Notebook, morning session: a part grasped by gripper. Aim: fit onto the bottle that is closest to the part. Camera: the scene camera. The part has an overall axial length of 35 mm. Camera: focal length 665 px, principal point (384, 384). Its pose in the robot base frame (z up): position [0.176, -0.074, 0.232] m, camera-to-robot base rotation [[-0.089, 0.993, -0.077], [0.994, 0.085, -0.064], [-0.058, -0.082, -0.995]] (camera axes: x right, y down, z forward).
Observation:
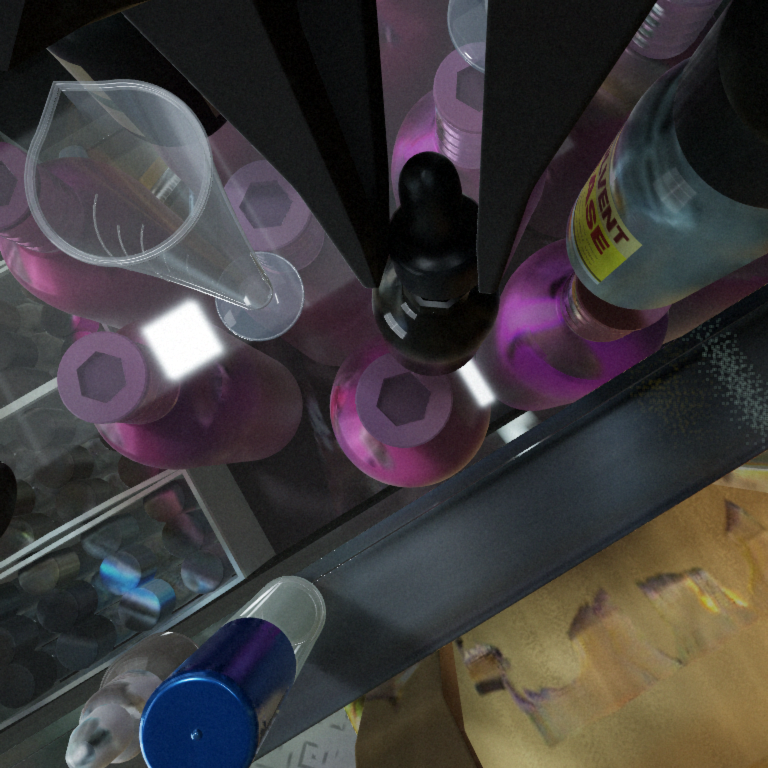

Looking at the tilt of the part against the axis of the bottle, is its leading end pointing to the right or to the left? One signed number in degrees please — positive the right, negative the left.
+6.0
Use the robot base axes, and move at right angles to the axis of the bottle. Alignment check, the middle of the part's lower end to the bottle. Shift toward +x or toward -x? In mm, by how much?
+x, 2.2 mm
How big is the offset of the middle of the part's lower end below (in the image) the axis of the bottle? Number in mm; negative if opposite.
-2.2
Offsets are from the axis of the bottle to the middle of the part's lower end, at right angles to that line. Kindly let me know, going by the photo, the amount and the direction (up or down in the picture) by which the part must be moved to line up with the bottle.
Down, 2.2 mm
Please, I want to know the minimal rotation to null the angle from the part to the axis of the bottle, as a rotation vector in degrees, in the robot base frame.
[-7, 11, 0]
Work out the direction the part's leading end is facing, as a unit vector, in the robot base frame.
[0.20, 0.12, -0.97]
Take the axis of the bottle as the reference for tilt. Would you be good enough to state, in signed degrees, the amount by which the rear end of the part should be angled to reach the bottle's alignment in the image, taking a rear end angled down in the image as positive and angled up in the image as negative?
+11.9°
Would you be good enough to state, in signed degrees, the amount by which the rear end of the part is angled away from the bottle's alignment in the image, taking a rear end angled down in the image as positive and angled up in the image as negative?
-11.9°
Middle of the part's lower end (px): (441, 257)
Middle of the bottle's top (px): (437, 274)
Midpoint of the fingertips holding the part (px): (432, 272)
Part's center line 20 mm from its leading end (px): (433, 211)
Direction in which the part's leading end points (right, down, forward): [0.16, 0.28, 0.95]
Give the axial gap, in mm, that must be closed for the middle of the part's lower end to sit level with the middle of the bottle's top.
Can't tell exactly when looking along the axis: roughly 0 to 13 mm. A side view would help.
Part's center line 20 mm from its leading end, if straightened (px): (444, 230)
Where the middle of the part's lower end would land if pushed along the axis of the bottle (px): (440, 265)
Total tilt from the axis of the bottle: 13.3 degrees
